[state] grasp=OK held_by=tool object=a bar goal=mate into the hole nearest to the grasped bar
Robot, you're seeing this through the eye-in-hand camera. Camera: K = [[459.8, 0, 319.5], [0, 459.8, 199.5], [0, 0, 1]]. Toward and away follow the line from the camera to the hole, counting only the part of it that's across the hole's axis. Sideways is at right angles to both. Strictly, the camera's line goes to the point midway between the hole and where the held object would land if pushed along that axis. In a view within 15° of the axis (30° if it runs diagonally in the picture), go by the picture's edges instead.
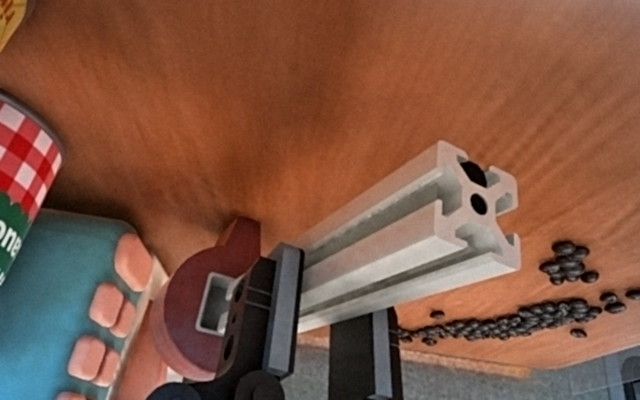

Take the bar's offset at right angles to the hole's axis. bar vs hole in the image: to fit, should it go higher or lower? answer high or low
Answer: high

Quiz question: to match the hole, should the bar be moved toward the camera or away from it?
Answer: Toward it

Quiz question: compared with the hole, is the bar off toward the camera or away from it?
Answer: Away from it

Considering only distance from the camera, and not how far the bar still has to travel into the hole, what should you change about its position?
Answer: Move it closer to the camera
